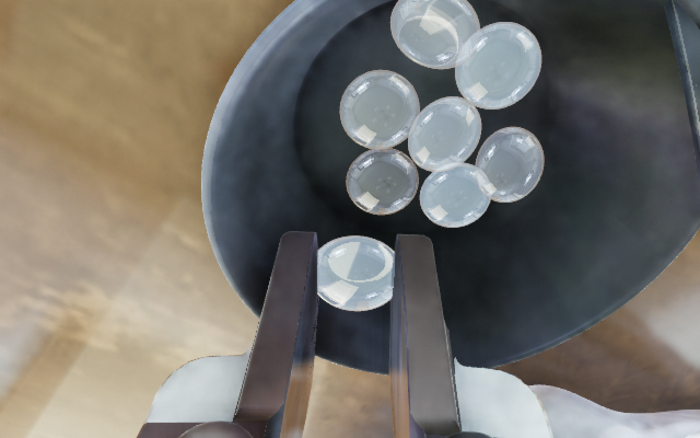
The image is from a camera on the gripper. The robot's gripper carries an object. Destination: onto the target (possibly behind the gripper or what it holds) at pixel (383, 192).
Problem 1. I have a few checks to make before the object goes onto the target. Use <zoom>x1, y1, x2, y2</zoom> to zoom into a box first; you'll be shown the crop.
<zoom>260, 120, 430, 290</zoom>
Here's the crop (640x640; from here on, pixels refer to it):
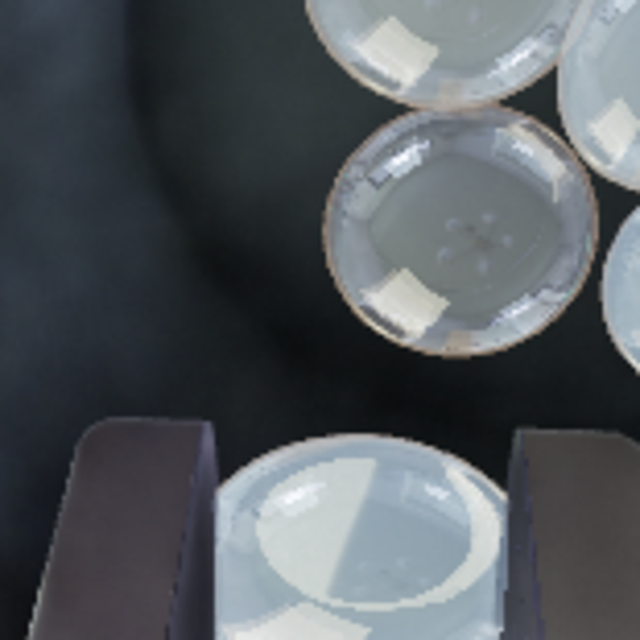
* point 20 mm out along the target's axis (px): [493, 446]
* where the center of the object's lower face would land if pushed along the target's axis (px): [356, 311]
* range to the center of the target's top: 11.0 cm
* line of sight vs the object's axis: 47°
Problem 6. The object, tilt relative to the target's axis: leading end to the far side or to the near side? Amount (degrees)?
8° to the near side
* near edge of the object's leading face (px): [346, 415]
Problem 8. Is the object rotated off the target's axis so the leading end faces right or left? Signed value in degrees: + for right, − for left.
4
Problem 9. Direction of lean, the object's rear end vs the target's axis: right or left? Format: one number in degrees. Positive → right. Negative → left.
-4
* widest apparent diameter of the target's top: 170 px
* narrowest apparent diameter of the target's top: 146 px
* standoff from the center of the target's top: 24.1 mm
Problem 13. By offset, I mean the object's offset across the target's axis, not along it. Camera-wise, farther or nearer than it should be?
Farther
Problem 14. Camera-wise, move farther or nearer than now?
Nearer
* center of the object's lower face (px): [363, 533]
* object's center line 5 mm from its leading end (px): [360, 602]
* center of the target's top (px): [466, 272]
